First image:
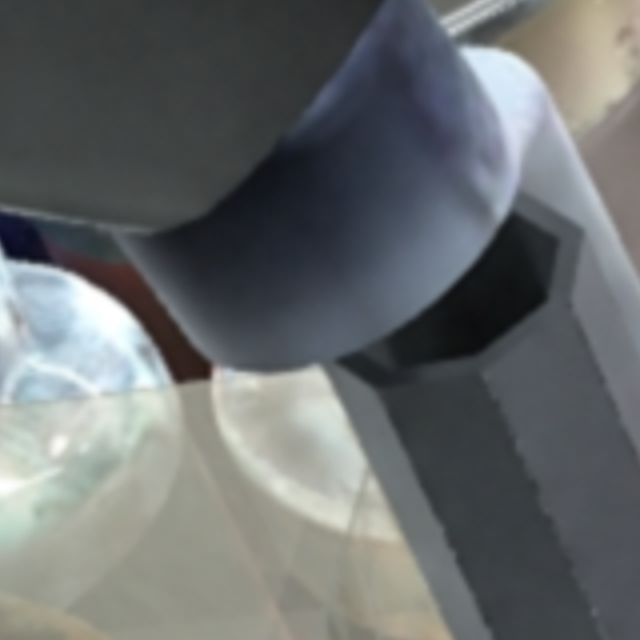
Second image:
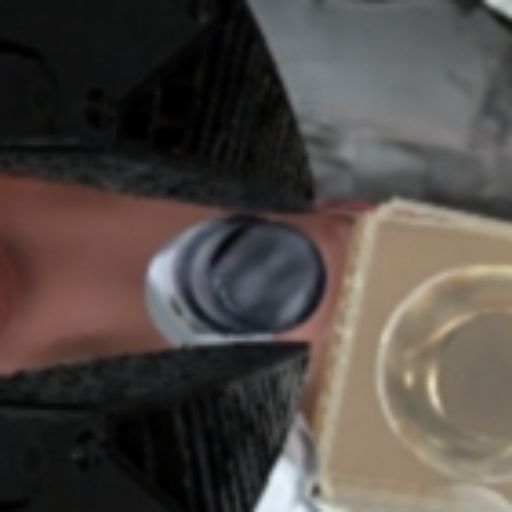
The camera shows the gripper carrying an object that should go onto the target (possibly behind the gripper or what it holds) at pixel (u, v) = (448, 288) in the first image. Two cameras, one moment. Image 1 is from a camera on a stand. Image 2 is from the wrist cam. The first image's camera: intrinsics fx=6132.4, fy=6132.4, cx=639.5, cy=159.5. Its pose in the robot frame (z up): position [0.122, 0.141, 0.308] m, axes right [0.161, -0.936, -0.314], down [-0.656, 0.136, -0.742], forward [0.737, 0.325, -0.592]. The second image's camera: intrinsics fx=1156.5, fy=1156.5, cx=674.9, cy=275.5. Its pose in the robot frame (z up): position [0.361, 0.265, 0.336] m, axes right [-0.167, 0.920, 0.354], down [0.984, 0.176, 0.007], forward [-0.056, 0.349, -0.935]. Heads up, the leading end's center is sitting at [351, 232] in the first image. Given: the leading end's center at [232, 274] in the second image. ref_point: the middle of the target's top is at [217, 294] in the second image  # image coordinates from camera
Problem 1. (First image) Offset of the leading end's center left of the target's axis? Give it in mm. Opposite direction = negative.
3.6
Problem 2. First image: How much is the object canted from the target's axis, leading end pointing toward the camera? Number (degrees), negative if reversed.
3
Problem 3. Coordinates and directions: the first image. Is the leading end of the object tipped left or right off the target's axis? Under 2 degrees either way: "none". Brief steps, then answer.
Leading end at [351, 232]
10 mm back along its center line: [259, 103]
If it were straight, that would be at [287, 95]
The difference has a component of 28.5 px left
At about 18.72 px/mm, that's 28.5 / 18.72 = 1.5 mm
Its rear end leans asin(1.5 / 10) = 9° that way, so its leading end points right
So: right
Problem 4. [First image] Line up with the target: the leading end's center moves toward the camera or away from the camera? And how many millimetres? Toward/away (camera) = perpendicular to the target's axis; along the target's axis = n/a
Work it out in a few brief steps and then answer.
Leading end at [351, 232], target at [448, 288]
Gap along the axis ≈ 8.2 mm
Pushed straight on, it lands at [402, 342]
Its miss has a component of 30.0 px toward the camera
Scale that way ≈ 10.82 px/mm
Offset = 30.0 / 10.82 = 2.8 mm
So: away, 2.8 mm
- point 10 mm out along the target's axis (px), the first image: [388, 154]
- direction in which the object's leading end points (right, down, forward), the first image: [0.46, 0.70, 0.54]
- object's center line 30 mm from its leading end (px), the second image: [264, 277]
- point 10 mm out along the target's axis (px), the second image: [216, 295]
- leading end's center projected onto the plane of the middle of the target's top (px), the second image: [232, 274]
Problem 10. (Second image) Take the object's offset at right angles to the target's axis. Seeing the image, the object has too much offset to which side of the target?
The right
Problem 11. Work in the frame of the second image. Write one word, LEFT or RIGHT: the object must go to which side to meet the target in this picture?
LEFT
